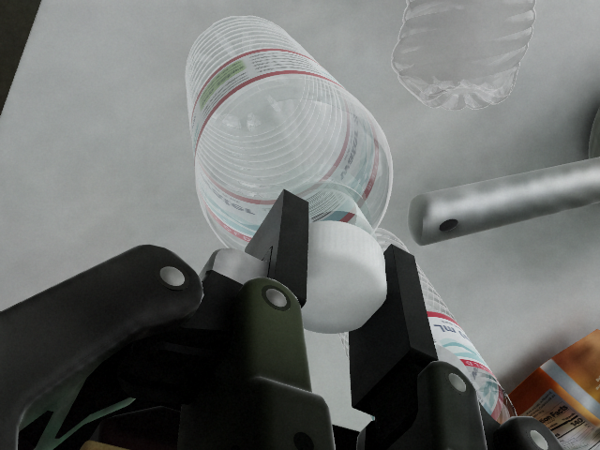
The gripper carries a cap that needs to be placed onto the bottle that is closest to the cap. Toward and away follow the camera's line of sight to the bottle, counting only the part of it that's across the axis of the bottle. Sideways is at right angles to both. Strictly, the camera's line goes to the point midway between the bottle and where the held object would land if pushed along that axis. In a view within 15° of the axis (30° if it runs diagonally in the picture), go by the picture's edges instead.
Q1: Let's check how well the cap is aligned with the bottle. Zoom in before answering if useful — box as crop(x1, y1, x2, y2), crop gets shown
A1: crop(220, 170, 410, 360)
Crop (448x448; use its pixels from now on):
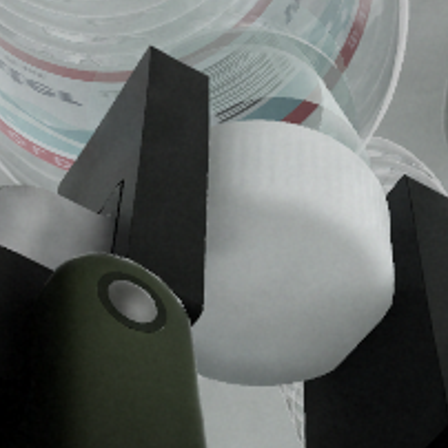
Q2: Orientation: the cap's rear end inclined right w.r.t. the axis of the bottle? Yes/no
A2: No
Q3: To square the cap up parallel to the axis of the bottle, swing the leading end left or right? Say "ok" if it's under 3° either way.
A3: Left
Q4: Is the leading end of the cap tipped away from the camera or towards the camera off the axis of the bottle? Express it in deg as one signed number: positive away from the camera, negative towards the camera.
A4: -1
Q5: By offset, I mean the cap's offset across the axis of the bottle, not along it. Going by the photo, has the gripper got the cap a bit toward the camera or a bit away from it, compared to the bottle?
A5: A bit away from the camera, 2.9 mm.
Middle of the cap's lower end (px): (258, 225)
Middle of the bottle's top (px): (238, 147)
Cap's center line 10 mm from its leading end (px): (257, 289)
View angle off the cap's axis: 40°
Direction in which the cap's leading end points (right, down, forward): [0.05, -0.58, 0.81]
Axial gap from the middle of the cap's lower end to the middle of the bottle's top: 11.3 mm
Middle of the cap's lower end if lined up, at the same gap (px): (262, 199)
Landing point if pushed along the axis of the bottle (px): (234, 172)
